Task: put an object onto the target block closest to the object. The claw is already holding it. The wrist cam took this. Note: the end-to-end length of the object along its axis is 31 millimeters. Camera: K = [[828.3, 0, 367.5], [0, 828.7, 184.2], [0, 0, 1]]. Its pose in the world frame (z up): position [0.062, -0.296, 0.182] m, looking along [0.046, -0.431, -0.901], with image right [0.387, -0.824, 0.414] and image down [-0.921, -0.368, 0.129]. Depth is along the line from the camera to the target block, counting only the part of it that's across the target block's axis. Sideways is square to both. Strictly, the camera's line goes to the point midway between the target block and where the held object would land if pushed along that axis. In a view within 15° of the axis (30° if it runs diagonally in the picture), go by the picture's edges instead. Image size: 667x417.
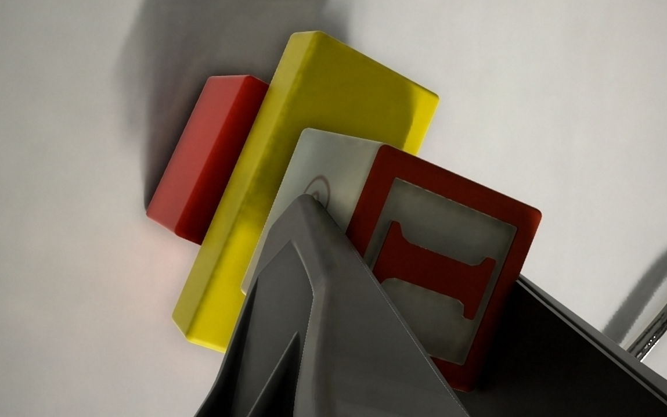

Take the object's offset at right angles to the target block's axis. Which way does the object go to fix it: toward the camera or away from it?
Toward the camera, 2.0 mm.

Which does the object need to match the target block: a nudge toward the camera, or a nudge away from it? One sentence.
It needs a nudge toward the camera.

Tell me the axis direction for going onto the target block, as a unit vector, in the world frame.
[0.00, 0.00, -1.00]

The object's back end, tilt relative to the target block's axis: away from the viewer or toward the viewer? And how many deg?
away, 1°

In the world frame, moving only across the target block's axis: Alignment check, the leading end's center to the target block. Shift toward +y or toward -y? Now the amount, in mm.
+y, 2.0 mm

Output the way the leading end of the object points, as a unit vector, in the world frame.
[0.02, 0.01, -1.00]

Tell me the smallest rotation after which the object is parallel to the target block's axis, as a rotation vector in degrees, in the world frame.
[-1, 1, 0]

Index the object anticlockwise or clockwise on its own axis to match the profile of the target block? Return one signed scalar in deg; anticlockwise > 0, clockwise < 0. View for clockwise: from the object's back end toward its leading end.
-2

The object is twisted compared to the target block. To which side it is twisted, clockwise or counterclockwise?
Counterclockwise

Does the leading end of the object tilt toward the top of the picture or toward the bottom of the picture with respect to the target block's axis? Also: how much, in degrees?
up, 1°

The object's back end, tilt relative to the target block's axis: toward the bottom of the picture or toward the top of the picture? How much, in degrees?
down, 1°

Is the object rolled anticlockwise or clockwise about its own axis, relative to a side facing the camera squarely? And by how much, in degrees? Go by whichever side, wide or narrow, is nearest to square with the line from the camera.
anticlockwise, 7°

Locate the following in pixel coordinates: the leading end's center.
(345, 234)

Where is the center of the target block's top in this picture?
(320, 213)

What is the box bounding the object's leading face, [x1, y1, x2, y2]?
[236, 124, 444, 335]

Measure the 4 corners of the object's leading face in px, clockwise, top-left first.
(301, 124), (444, 184), (385, 335), (236, 290)

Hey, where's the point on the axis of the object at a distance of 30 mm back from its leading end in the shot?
(428, 277)

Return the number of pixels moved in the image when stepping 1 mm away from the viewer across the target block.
5.0

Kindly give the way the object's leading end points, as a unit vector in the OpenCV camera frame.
[-0.42, -0.15, 0.90]

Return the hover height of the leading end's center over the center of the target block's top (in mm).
9.2 mm

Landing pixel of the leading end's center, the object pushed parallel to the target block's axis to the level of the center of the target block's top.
(325, 225)

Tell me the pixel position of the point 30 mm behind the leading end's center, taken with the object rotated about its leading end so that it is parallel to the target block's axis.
(427, 273)
